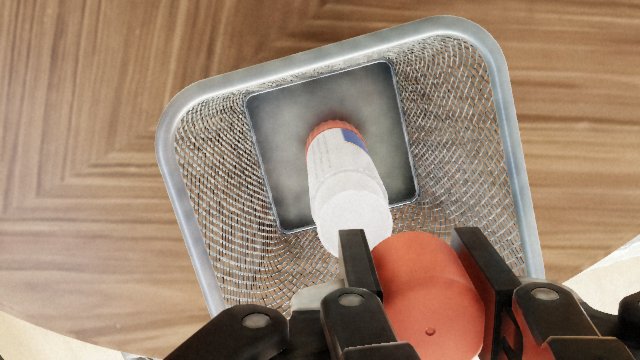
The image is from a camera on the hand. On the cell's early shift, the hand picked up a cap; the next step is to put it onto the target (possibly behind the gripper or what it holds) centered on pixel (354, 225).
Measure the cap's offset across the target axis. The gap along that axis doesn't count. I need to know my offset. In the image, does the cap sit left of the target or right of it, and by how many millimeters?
Right of it, 10 mm
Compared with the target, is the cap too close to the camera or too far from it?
Too far
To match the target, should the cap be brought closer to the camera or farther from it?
Closer
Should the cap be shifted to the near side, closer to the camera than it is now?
Yes
